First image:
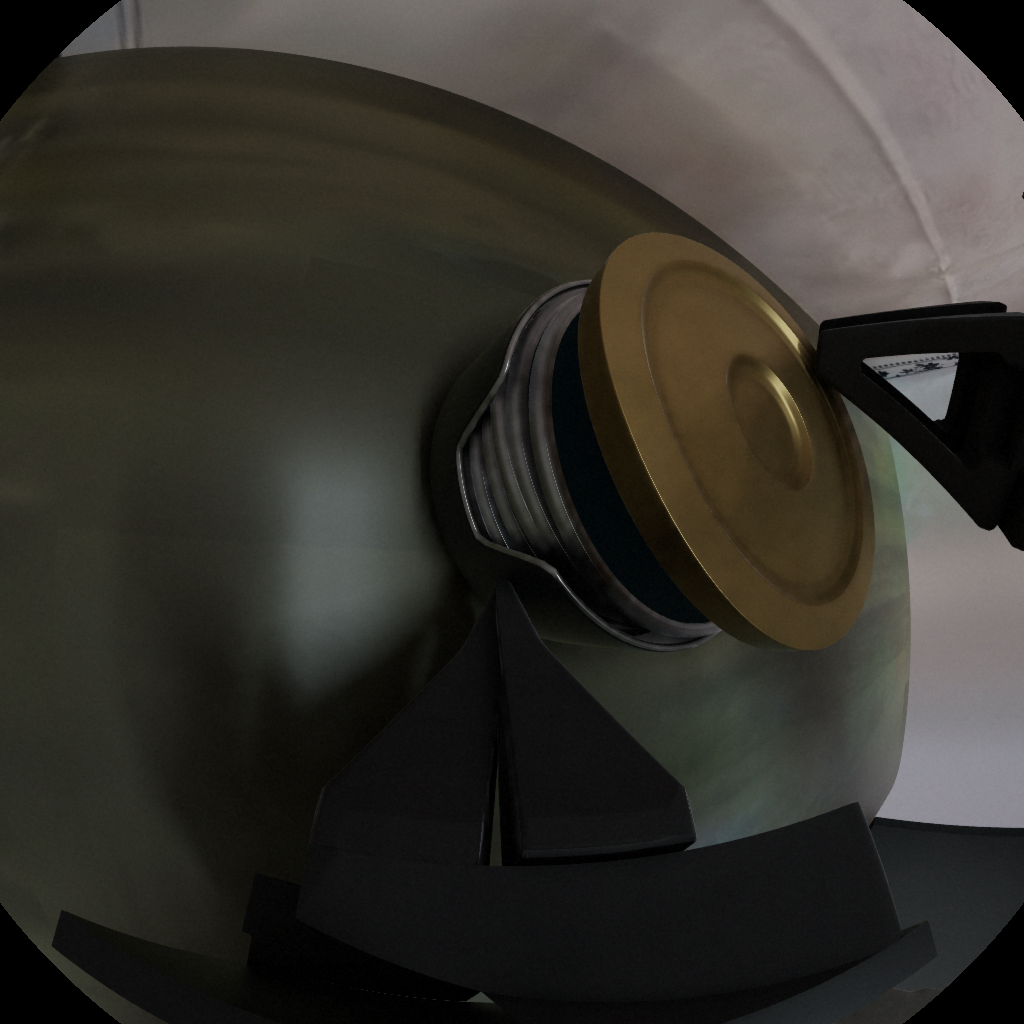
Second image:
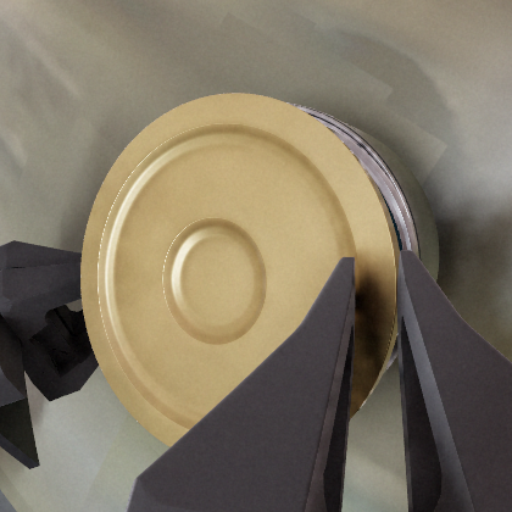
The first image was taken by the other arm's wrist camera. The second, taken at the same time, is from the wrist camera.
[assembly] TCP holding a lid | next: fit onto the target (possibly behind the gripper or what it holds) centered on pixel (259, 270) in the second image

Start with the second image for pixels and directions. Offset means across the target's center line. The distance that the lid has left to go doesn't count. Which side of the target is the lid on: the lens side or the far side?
the far side

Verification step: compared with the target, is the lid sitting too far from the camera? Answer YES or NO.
YES

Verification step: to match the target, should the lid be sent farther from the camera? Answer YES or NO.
NO

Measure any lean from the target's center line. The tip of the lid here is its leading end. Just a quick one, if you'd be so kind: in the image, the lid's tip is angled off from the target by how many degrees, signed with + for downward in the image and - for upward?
+8°

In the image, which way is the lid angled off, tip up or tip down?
Tip down
